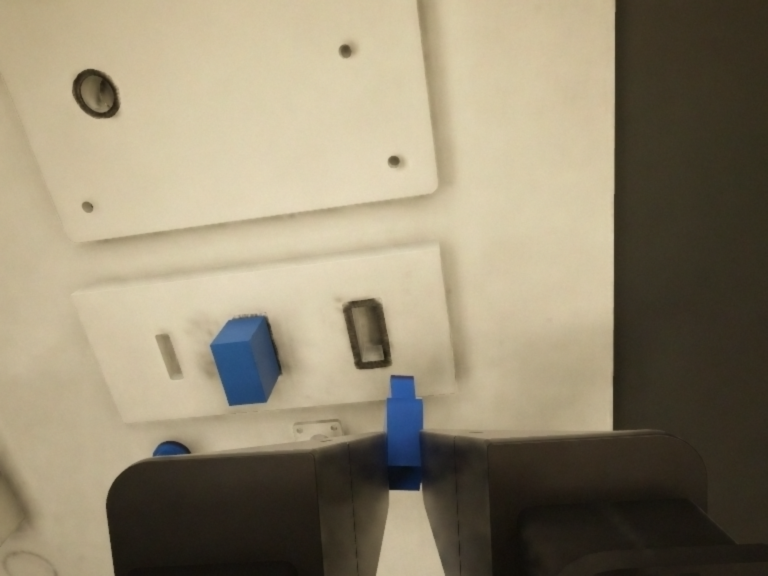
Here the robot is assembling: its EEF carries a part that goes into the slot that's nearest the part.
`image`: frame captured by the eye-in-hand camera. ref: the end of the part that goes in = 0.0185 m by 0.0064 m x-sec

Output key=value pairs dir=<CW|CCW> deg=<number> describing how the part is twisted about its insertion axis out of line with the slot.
dir=CW deg=13.7
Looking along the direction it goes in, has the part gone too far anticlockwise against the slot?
No
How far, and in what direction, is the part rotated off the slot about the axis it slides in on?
13.7 degrees clockwise
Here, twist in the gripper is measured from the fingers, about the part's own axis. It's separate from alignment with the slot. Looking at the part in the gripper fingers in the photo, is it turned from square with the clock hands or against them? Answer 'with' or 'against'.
with
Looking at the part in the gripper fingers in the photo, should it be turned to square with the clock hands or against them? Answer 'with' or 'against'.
against
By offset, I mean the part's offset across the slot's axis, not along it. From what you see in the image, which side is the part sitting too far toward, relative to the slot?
The right
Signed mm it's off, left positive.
-11.8 mm
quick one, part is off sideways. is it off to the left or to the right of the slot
to the right
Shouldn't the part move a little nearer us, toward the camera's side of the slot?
Yes
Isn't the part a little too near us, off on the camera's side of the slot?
No
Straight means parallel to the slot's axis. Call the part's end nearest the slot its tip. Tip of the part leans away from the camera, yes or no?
No
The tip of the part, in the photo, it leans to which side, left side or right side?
left
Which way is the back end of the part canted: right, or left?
It's canted right.
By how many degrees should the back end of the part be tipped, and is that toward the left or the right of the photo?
6.6°, toward the left.
